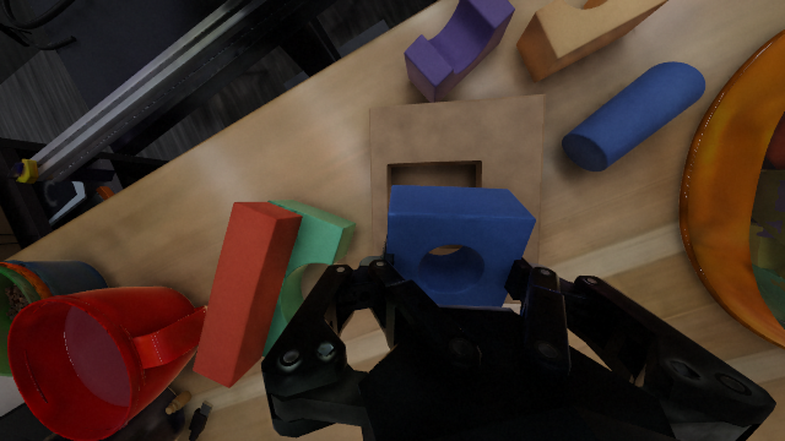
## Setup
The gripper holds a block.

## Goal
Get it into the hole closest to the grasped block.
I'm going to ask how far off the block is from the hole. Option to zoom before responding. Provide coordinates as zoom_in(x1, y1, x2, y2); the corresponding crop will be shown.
zoom_in(300, 70, 550, 320)
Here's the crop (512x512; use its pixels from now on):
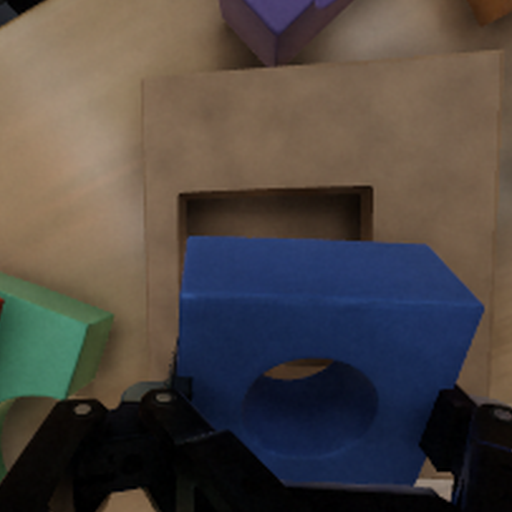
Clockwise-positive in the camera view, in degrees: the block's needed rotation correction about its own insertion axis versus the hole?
-4.5°
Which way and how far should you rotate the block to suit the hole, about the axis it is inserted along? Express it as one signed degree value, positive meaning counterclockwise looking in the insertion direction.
+4.5°
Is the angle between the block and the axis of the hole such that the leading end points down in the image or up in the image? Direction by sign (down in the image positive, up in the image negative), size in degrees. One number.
-25.8
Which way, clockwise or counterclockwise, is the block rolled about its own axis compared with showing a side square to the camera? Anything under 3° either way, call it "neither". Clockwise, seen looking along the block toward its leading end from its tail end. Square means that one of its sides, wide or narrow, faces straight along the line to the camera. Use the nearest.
clockwise
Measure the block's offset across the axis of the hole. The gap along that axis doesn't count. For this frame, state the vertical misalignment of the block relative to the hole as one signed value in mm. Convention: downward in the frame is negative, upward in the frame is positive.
-17.1 mm
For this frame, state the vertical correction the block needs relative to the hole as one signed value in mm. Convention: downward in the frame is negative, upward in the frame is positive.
+17.1 mm
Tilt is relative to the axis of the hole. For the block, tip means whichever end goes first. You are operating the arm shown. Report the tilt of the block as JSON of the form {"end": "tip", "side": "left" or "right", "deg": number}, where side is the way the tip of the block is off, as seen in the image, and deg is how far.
{"end": "tip", "side": "left", "deg": 5.1}
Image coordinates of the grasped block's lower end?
(291, 337)
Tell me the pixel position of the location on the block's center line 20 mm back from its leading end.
(300, 373)
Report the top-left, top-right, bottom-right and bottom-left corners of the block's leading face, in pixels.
(185, 233), (430, 241), (376, 420), (183, 412)
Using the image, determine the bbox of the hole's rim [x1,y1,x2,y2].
[176, 184, 373, 380]
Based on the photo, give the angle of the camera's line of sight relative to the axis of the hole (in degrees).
3.3
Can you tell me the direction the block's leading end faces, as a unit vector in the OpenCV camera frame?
[0.04, -0.52, 0.85]
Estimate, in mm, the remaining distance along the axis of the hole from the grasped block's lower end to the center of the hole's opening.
Unclear from nearly end-on: roughly 18 to 39 mm. A side view would settle it.
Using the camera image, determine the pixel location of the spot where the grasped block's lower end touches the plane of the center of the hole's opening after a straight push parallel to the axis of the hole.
(287, 327)
